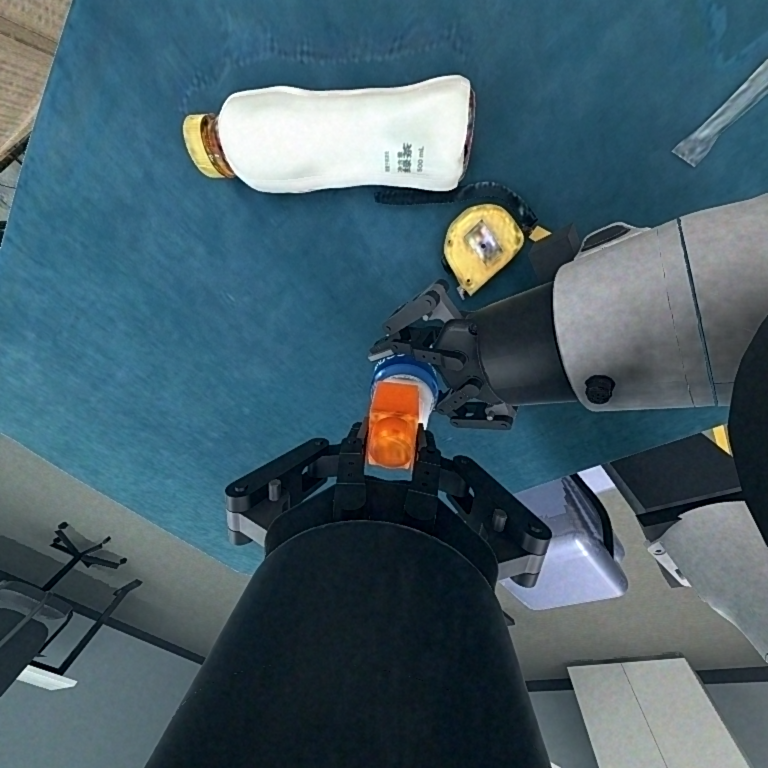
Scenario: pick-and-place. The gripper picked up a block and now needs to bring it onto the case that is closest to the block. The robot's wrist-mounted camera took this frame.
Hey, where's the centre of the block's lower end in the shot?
[394, 418]
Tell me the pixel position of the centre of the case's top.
[401, 416]
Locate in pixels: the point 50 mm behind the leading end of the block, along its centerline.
[388, 463]
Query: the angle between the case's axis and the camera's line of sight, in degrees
38°
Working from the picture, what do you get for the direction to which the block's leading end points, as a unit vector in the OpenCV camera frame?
[0.09, -0.44, 0.89]
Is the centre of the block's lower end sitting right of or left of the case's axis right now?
left
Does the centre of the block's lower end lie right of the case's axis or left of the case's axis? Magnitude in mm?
left, 5.6 mm
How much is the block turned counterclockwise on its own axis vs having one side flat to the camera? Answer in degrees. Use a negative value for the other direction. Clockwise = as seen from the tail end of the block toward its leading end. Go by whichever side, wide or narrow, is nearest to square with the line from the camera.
0
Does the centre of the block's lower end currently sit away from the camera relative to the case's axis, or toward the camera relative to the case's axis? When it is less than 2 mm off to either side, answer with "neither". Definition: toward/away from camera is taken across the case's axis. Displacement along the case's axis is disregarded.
toward
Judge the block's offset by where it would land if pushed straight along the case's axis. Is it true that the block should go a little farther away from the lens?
Yes
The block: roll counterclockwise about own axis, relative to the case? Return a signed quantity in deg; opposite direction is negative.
0
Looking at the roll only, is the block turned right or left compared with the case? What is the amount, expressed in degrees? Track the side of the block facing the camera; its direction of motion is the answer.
0°
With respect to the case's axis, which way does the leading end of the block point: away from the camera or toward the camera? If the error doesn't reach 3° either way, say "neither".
away
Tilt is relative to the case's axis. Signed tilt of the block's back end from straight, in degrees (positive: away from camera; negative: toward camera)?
-5°
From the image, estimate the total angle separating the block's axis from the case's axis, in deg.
5°
